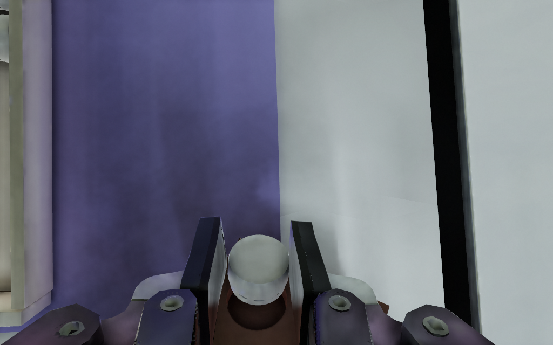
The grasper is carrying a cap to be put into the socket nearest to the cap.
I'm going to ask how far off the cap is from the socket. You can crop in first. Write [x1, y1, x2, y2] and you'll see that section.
[190, 205, 330, 345]
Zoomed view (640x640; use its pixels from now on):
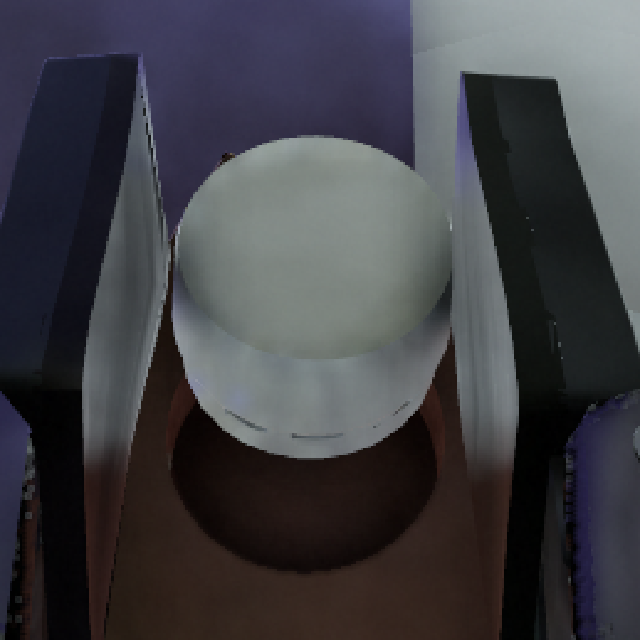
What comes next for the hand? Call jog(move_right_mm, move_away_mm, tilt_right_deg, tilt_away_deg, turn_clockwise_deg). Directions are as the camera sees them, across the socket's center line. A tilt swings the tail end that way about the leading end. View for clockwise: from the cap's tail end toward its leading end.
jog(0.0, -3.7, 0, -8, 0)
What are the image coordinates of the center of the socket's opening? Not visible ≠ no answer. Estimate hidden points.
(306, 430)
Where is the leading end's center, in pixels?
(310, 343)
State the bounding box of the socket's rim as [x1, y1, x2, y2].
[166, 304, 443, 571]
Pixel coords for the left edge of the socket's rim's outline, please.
(166, 426)
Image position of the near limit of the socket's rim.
(299, 572)
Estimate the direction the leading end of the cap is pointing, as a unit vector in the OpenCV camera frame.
[-0.07, 0.77, 0.64]
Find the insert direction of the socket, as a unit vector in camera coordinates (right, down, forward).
[-0.06, 0.67, 0.74]
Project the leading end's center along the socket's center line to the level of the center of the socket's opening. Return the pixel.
(308, 388)
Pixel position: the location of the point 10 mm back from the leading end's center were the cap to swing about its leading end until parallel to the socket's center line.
(313, 283)
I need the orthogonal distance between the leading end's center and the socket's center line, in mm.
3.7 mm
